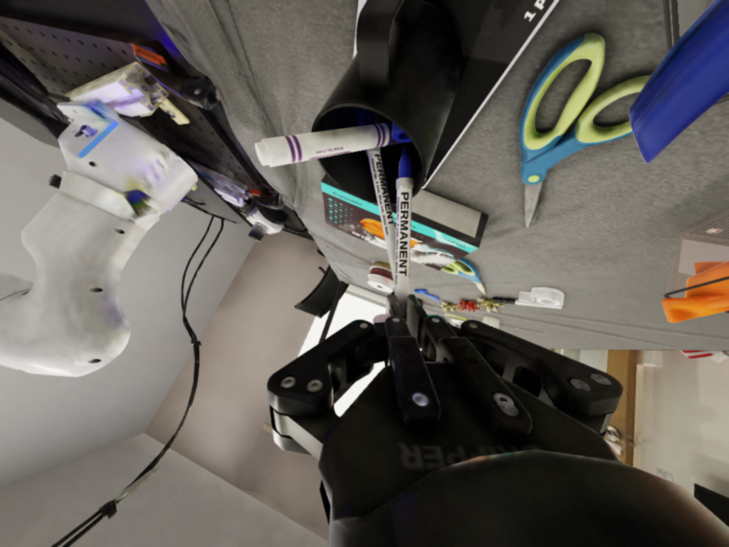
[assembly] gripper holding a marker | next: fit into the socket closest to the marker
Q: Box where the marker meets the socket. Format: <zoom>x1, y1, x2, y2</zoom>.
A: <zoom>340, 100, 440, 200</zoom>
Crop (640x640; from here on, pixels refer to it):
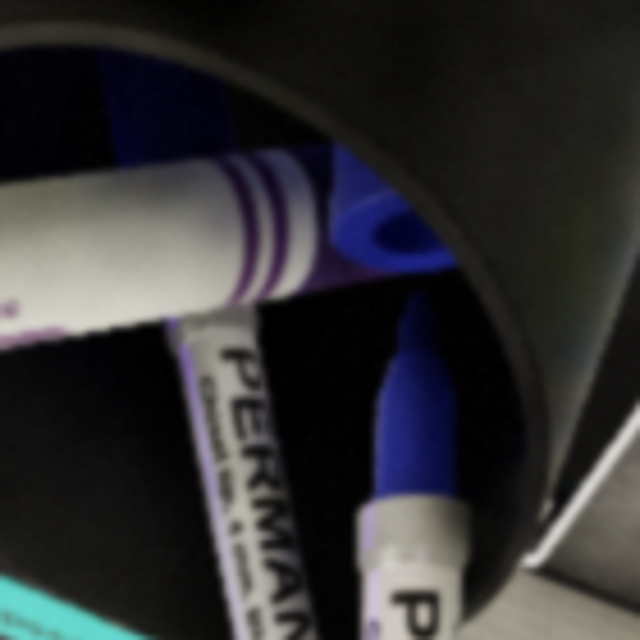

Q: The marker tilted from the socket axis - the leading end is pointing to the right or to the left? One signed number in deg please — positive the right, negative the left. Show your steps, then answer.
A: Leading end at (418,294)
30 mm back along its center line: (411,578)
If it were straight, that would be at (409,579)
The difference has a component of 1.6 px to the right
At about 9.18 px/mm, that's 1.6 / 9.18 = 0.2 mm
Its rear end leans asin(0.2 / 30) = 0° that way
Final answer: 0

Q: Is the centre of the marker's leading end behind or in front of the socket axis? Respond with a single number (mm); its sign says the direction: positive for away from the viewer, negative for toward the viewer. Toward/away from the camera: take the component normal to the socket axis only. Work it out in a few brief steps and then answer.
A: Leading end at (418,294), socket at (418,233)
Gap along the axis ≈ 7.8 mm
Pushed straight in, it lands at (421,218)
Its miss has a component of 14.4 px toward the viewer
Scale that way ≈ 4.54 px/mm
Offset = 14.4 / 4.54 = 3.2 mm
Final answer: -3.2

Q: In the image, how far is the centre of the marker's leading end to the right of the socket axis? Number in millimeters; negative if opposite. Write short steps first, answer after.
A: Leading end at (418,294), socket at (418,233)
Gap along the axis ≈ 7.8 mm
Pushed straight in, it lands at (421,218)
Its miss has a component of 2.6 px to the right
Scale that way ≈ 9.36 px/mm
Offset = 2.6 / 9.36 = 0.3 mm
Final answer: 0.3

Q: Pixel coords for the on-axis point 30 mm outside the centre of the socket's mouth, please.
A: (409,515)
